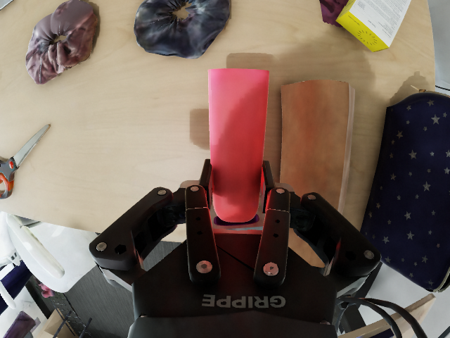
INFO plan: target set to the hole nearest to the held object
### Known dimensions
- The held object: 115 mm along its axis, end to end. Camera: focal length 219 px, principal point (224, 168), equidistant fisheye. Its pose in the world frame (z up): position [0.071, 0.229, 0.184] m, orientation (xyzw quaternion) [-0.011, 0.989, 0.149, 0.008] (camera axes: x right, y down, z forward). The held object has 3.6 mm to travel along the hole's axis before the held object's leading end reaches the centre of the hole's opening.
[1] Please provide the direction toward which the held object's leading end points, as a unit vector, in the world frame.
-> [-0.01, 1.00, -0.05]
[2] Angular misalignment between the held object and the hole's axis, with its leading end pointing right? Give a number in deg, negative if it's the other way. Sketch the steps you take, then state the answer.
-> Leading end at (236, 219)
50 mm back along its center line: (237, 161)
If it were straight, that would be at (232, 160)
The difference has a component of 5.4 px right
At about 1.35 px/mm, that's 5.4 / 1.35 = 4.0 mm
Its back end leans asin(4.0 / 50) = 5° that way, so its leading end points left
Final answer: -5
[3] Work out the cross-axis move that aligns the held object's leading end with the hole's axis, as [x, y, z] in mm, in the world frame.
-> [-0.3, 0.0, -6.5]
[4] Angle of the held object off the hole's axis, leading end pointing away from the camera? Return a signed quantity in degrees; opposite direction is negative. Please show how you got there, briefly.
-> If it were straight, the held object would be seen about 60° from end-on
It's seen about 57° from end-on
Its back end leans 60 - 57 = 3° closer to the camera, so its leading end points farther from the camera
Final answer: 3
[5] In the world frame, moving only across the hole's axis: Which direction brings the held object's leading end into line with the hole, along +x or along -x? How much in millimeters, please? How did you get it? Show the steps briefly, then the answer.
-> Move right ≈ 0.3 mm, along [-1.00, -0.09, 0.00]
Move farther from the camera ≈ 6.5 mm, along [0.00, 0.00, -1.00]
x: 0.3 × -1.0 + 6.5 × 0.0 = -0.3 mm
Final answer: 0.3 mm -x
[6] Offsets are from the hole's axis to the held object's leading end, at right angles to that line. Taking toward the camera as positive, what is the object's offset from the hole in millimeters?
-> 6.5 mm
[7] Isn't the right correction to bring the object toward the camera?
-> No
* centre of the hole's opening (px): (236, 219)
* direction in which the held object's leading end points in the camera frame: [-0.01, 0.94, 0.34]
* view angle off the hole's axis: 60°
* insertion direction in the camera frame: [0.07, 0.95, 0.29]
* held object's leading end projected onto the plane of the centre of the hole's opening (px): (236, 223)
